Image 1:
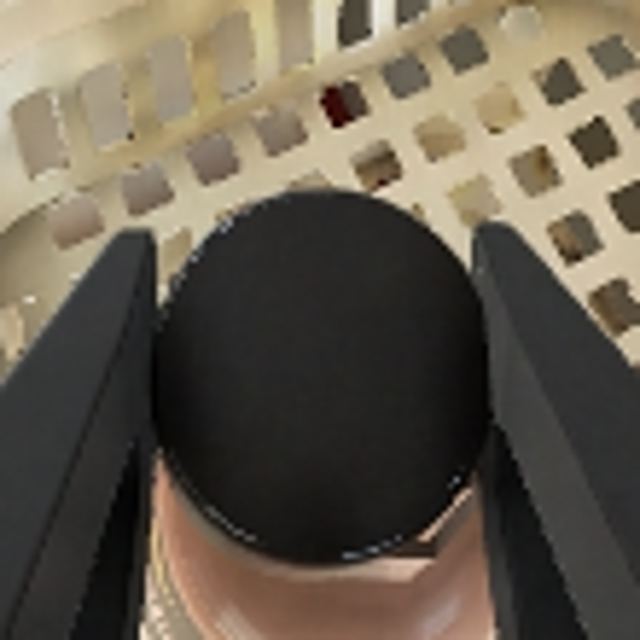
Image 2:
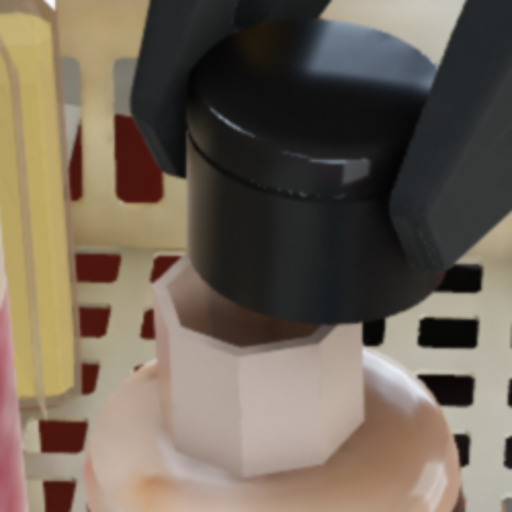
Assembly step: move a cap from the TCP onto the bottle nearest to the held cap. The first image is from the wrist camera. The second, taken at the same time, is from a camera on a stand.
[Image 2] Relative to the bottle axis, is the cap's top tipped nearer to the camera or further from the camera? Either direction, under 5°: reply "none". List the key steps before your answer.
Bottom at (316, 248)
10 mm back along its center line: (324, 165)
If it were straight, that would be at (314, 167)
The difference has a component of 1.8 px further from the camera
At about 5.76 px/mm, that's 1.8 / 5.76 = 0.3 mm
Its top leans asin(0.3 / 10) = 2° that way, so its bottom points nearer to the camera
So: none
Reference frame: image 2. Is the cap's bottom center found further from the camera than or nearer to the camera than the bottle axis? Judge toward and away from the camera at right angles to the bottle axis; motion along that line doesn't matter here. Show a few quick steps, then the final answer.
Image 2: bottom at (316, 248), bottle at (256, 292)
Image 1: bottom at (308, 401), bottle at (384, 430)
Let g be the gap along the axis, d the offset away from image 2's camera, and s the offset to the right in image 2
s ≈ 6.3 mm
In image 2 it looks 4.1 mm out along the axis: 0.8 g + 0.6 d - 0.01 s = 4.1
In image 1 it looks -6.6 mm across the axis (right is positive): 0.93 d - 0.38 s = -6.6
Solving: g = 8.6 mm, d = -4.5 mm
So: Nearer
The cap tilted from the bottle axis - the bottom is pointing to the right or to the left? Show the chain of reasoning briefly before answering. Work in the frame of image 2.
Bottom at (316, 248)
10 mm back along its center line: (324, 165)
If it were straight, that would be at (314, 167)
The difference has a component of 9.9 px to the right
At about 10.13 px/mm, that's 9.9 / 10.13 = 1.0 mm
Its top leans asin(1.0 / 10) = 6° that way, so its bottom points to the left
So: Left
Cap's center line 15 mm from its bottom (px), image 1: (310, 375)
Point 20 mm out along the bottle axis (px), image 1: (416, 380)
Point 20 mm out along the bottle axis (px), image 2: (250, 131)
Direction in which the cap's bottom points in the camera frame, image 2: [-0.03, 0.80, 0.60]
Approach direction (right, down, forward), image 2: [0.07, 0.78, 0.62]
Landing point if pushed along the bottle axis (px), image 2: (318, 317)
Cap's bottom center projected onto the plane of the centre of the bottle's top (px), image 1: (300, 422)
